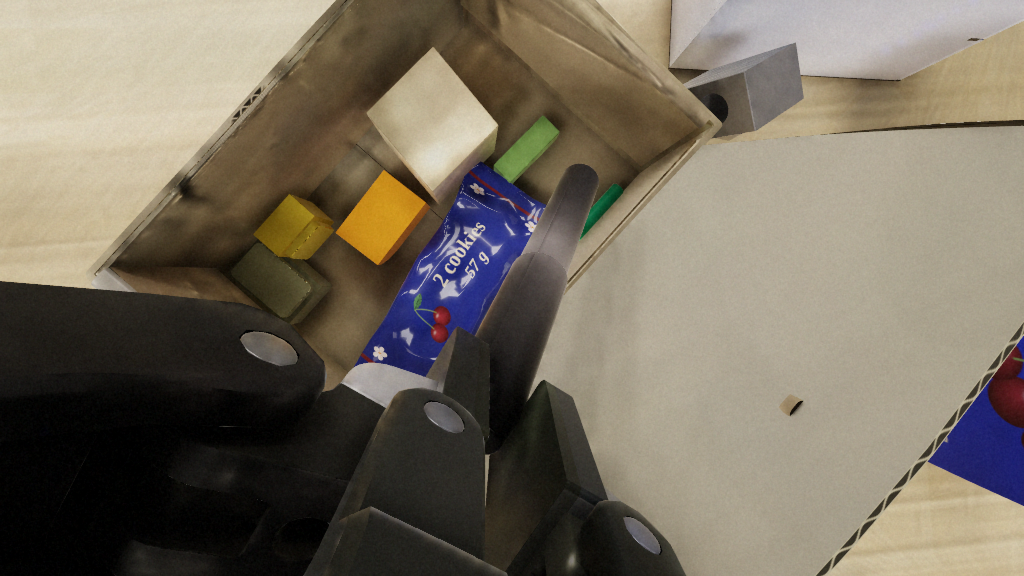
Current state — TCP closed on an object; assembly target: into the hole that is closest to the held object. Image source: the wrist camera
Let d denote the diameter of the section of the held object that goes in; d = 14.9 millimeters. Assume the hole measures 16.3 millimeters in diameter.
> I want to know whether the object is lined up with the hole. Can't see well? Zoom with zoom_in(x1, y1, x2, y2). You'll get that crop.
zoom_in(430, 0, 870, 440)
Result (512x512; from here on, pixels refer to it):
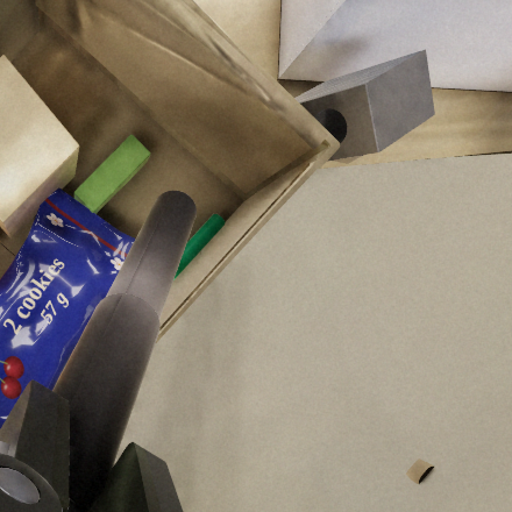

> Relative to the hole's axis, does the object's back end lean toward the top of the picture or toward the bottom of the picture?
Down

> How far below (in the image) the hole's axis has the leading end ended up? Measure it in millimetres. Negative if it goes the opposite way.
-3.1

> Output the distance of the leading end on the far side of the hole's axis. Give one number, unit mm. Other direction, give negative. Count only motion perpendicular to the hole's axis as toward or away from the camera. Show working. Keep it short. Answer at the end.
Leading end at (175, 210), hole at (329, 128)
Gap along the axis ≈ 100.2 mm
Pushed straight in, it lands at (341, 112)
Its miss has a component of 18.7 px to the near side
Scale that way ≈ 2.25 px/mm
Offset = 18.7 / 2.25 = 8.3 mm
=> -8.3

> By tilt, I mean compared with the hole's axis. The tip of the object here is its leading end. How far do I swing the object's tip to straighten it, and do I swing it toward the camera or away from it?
29°, toward the camera

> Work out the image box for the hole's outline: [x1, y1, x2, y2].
[311, 108, 347, 147]

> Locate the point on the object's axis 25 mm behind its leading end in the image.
(159, 245)

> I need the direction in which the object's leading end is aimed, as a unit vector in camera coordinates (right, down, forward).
[0.30, -0.61, 0.74]

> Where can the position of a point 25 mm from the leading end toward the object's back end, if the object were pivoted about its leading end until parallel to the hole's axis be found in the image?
(120, 242)
